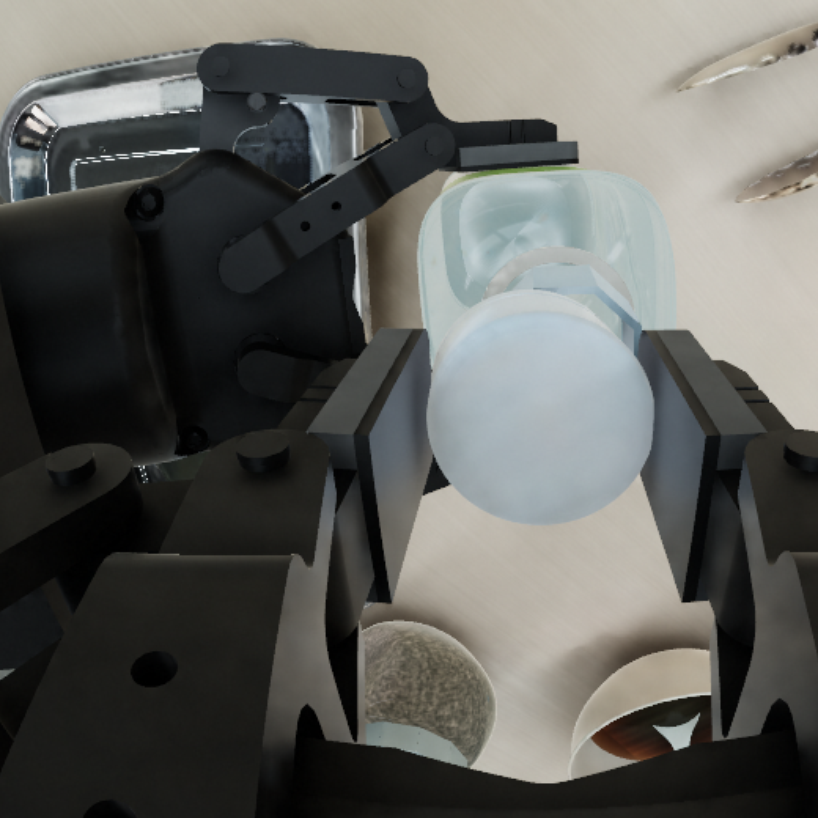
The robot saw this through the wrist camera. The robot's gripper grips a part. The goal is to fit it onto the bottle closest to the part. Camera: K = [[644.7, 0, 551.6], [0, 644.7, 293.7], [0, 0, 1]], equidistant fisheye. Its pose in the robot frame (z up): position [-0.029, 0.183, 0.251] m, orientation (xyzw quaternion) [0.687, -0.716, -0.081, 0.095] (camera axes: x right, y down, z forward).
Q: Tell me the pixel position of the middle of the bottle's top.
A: x=567, y=359
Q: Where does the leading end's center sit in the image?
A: x=529, y=385
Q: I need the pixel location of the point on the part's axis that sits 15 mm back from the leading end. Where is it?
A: x=529, y=416
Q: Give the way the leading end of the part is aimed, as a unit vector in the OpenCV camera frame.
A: [-0.03, -0.15, 0.99]
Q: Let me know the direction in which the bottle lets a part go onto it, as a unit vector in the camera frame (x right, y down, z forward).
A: [-0.03, -0.25, 0.97]
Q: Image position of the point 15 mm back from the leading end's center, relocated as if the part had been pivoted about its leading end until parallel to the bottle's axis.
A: x=528, y=425
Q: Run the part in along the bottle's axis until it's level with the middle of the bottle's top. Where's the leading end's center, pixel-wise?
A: x=529, y=372
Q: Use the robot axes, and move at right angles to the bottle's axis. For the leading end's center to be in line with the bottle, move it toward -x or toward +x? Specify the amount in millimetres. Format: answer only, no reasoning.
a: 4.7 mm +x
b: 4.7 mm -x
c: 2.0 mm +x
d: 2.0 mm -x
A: c
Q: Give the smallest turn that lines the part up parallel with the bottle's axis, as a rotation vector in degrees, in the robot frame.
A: [-1, -5, 0]
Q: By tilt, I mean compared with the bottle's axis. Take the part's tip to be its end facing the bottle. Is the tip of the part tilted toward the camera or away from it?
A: away
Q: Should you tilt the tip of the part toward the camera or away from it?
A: toward
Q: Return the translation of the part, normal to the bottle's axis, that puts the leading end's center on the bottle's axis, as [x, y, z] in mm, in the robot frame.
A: [2.0, -6.6, 0.0]
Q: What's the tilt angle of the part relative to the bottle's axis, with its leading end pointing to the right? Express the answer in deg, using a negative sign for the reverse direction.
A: -1
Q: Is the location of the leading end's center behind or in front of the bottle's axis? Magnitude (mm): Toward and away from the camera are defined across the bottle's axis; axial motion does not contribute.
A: 1.9 mm behind
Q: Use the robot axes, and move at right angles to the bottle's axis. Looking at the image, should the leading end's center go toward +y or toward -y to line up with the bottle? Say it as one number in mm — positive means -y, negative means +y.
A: 6.6
